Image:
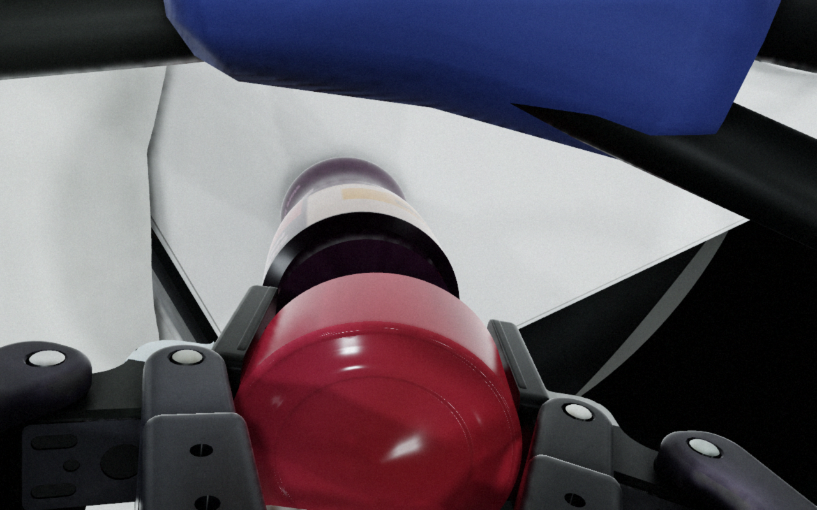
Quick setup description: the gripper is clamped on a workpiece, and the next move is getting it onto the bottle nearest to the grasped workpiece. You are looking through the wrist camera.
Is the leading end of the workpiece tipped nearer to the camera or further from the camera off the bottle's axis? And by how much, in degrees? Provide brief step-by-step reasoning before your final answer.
Leading end at x=377, y=387
20 mm back along its center line: x=374, y=452
If it were straight, that would be at x=387, y=445
The difference has a component of 5.4 px further from the camera
At about 5.13 px/mm, that's 5.4 / 5.13 = 1.1 mm
Its rear end leans asin(1.1 / 20) = 3° that way, so its leading end points nearer to the camera
Answer: 3° nearer

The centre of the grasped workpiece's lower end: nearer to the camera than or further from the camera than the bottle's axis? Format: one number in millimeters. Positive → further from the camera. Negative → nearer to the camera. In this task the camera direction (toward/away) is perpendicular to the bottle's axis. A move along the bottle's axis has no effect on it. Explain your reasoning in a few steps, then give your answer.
Leading end at x=377, y=387, bottle at x=364, y=327
Gap along the axis ≈ 22.7 mm
Pushed straight on, it lands at x=368, y=340
Its miss has a component of 13.5 px further from the camera
Scale that way ≈ 4.0 px/mm
Offset = 13.5 / 4.0 = 3.4 mm
Answer: 3.4
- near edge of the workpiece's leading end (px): x=355, y=272
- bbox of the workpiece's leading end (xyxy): [250, 271, 502, 489]
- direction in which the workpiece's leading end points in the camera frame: [-0.02, -0.35, 0.93]
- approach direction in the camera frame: [-0.13, -0.29, 0.95]
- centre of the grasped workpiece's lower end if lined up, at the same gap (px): x=373, y=373
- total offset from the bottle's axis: 3.4 mm
